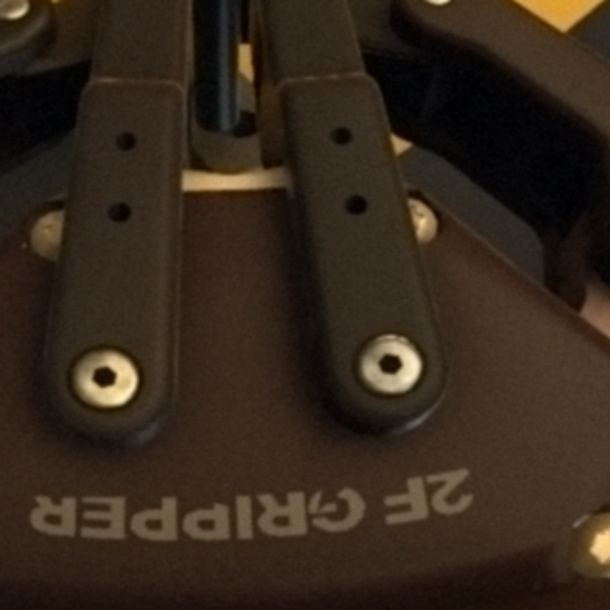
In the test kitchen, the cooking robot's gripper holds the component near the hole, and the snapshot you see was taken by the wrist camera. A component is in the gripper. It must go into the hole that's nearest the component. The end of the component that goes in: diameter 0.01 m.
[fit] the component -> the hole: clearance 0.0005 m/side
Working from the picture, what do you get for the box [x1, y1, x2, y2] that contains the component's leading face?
[196, 111, 237, 137]

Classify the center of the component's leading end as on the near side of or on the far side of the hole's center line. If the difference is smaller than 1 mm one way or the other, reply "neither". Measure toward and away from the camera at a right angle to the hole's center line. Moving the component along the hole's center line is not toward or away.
near side

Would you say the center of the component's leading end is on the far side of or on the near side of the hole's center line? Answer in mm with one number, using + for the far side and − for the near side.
-8.1

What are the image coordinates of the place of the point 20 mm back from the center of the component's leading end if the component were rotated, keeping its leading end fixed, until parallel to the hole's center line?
(216, 53)

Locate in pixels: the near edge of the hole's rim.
(239, 138)

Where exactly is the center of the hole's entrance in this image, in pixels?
(239, 123)

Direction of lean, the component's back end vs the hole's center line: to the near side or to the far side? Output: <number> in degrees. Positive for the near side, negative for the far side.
0

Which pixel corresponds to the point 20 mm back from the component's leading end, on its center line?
(215, 53)

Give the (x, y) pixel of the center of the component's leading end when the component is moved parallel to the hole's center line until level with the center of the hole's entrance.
(216, 145)

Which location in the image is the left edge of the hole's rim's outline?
(216, 123)

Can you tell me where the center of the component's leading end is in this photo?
(216, 124)
